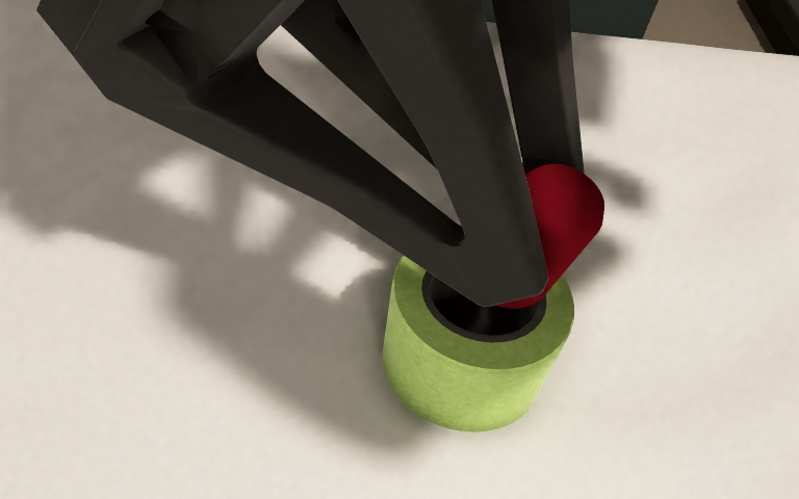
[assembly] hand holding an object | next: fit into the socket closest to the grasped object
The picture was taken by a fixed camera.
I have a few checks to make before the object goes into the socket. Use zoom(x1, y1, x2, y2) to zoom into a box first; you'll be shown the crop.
zoom(380, 160, 650, 430)
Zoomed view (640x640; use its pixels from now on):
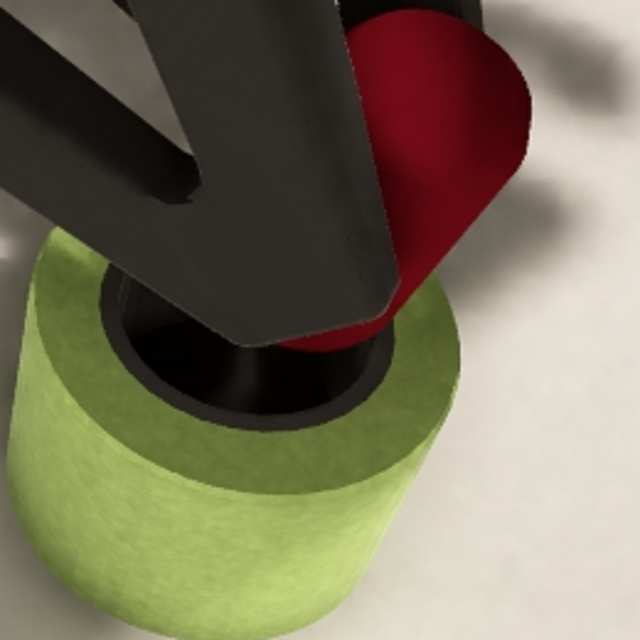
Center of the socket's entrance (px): (246, 309)
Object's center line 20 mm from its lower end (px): (408, 119)
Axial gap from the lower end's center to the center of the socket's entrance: 5 mm
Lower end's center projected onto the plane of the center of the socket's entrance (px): (281, 301)

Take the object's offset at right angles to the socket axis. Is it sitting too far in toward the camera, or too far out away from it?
Too far out away from it

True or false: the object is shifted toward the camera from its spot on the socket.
False

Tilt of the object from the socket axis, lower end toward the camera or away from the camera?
Away

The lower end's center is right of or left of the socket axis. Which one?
Right

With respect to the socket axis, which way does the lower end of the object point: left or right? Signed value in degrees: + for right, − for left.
-12
